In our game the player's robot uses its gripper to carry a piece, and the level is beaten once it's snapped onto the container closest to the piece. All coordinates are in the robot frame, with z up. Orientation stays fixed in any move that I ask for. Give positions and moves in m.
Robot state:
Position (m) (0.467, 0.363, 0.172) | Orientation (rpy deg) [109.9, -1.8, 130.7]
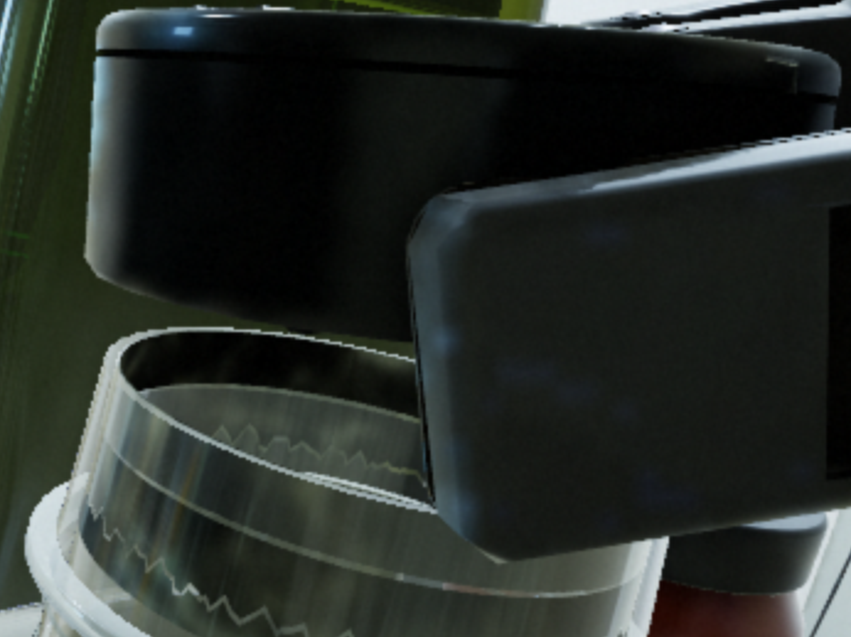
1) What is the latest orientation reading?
[109.9, -1.8, 130.7]
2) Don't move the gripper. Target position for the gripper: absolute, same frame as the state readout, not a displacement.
(0.467, 0.363, 0.172)
